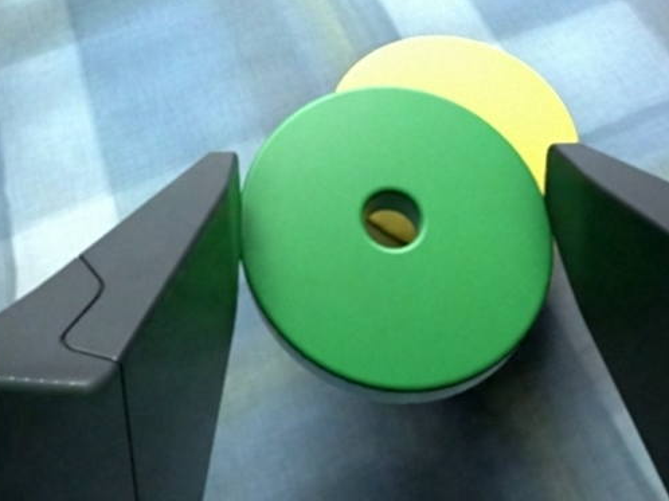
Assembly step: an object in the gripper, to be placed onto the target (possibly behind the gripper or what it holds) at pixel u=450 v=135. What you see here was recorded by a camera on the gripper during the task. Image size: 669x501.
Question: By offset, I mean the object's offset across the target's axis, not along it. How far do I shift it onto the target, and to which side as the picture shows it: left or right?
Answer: 5.6 mm to the right

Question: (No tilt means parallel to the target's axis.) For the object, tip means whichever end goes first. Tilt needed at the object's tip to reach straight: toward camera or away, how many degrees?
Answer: Toward, 2.8°

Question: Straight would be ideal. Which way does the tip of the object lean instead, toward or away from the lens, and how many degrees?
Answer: Away from the lens, 2.8°

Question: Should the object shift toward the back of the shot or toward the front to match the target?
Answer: Toward the back

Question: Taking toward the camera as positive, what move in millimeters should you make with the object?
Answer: -25.0 mm

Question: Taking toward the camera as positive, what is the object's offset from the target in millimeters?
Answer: 25.0 mm
